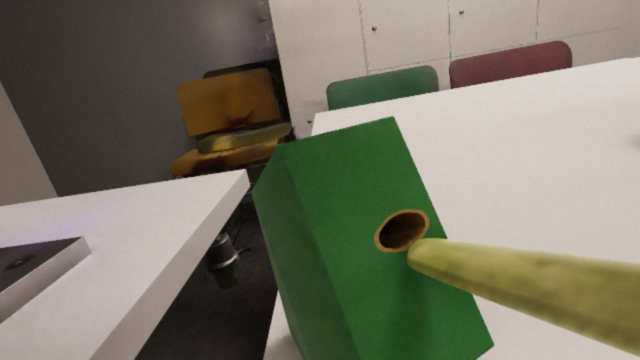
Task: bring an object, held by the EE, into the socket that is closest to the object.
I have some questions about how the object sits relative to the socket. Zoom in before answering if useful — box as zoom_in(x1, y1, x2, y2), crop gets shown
zoom_in(300, 20, 640, 360)
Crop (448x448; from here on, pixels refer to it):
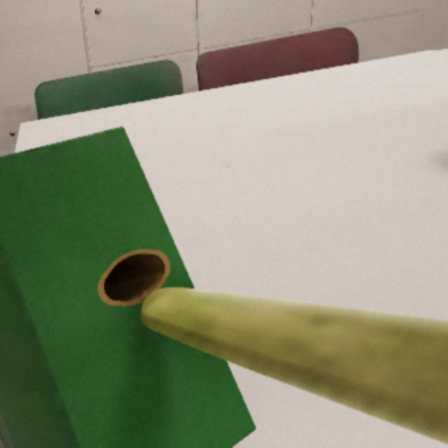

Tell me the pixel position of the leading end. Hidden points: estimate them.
(161, 305)

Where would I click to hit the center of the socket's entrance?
(135, 276)

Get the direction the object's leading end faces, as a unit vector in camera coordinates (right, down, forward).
[-0.16, 0.11, 0.98]

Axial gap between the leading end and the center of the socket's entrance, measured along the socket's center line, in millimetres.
3 mm

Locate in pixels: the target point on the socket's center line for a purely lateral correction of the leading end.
(144, 275)

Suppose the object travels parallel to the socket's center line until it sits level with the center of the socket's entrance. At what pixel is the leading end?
(152, 306)

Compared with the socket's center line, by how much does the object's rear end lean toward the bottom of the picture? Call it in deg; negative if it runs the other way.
8.2

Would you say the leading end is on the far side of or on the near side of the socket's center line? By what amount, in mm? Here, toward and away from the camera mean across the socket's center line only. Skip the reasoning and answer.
2 mm to the far side

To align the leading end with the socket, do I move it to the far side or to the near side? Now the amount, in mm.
2 mm to the near side

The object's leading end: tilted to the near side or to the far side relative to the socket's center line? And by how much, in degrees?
11.6 degrees to the far side
